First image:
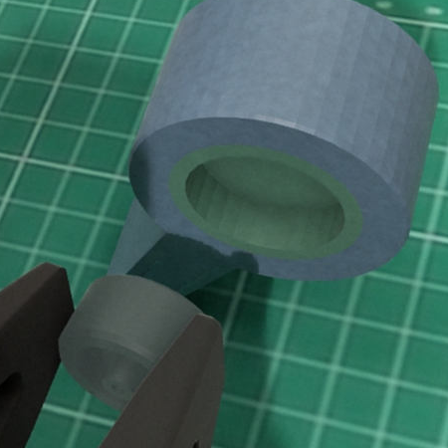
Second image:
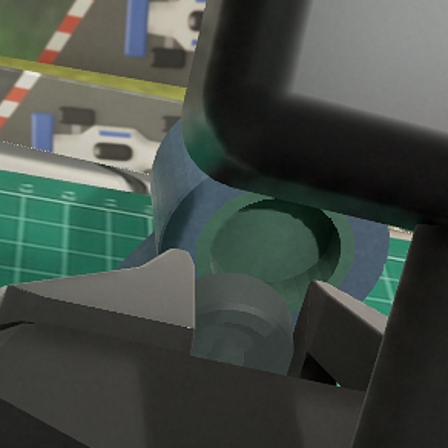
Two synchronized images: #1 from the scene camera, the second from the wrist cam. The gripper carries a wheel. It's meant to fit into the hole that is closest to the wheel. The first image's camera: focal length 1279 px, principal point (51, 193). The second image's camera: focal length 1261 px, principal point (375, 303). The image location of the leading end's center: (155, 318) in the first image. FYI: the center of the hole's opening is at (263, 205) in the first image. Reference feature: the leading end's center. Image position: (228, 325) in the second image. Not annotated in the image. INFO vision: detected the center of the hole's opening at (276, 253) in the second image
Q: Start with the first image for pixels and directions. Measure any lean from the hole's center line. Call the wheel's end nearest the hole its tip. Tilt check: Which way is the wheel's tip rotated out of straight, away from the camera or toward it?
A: The tip is rotated 3° away from the camera.
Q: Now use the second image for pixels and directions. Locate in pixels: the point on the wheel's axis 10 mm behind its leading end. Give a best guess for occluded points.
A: (227, 359)
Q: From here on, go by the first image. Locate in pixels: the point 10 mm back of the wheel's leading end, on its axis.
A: (125, 374)
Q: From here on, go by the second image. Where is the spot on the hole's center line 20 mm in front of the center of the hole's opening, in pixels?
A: (291, 322)
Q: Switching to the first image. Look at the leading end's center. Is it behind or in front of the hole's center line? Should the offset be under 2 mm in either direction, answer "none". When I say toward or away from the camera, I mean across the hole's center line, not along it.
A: behind
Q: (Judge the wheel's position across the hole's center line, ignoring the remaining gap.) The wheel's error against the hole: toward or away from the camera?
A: Away
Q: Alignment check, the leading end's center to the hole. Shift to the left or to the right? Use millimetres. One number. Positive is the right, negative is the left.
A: 10.0
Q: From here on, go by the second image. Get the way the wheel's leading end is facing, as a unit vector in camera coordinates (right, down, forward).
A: [-0.09, -0.51, 0.85]
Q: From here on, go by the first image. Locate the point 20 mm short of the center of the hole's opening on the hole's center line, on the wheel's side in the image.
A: (229, 321)
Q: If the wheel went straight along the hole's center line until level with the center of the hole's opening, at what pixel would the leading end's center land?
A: (194, 199)
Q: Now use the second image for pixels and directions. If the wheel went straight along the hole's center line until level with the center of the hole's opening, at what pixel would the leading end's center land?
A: (216, 252)
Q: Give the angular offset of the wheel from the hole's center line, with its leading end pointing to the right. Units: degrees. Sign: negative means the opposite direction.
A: 5
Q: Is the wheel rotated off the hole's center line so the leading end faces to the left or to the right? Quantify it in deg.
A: right, 5°
